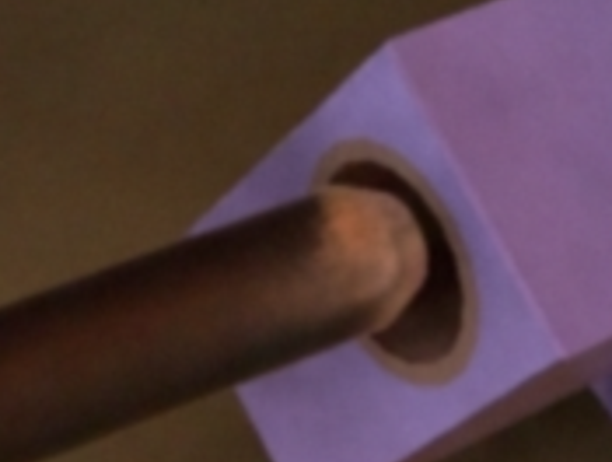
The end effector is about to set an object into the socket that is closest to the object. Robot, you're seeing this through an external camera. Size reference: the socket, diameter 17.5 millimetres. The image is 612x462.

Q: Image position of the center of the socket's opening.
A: (390,262)
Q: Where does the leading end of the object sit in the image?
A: (397,240)
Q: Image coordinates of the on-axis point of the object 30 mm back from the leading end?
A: (61,369)
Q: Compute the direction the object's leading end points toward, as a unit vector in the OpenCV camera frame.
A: [0.86, -0.26, 0.44]
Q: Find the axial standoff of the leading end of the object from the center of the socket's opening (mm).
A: 3.3 mm
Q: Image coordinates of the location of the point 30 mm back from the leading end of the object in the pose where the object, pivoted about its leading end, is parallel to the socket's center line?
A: (78,377)
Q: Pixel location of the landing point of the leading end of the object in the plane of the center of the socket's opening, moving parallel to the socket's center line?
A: (429,227)
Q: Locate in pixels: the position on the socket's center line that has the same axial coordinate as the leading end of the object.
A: (358,276)
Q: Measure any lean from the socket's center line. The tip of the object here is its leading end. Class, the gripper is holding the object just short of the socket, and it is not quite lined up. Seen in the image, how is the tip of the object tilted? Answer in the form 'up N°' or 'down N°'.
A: down 2°
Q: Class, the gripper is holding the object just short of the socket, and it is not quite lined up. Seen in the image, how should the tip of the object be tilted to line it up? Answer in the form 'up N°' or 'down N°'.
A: up 2°
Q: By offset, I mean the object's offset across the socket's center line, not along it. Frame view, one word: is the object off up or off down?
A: up
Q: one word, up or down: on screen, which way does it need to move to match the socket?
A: down
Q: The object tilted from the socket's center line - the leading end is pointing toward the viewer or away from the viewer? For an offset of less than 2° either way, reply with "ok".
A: toward
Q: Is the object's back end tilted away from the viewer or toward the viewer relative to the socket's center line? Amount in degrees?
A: away, 4°
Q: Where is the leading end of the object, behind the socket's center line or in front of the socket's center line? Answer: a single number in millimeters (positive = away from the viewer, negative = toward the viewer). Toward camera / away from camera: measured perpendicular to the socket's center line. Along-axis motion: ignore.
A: -7.0
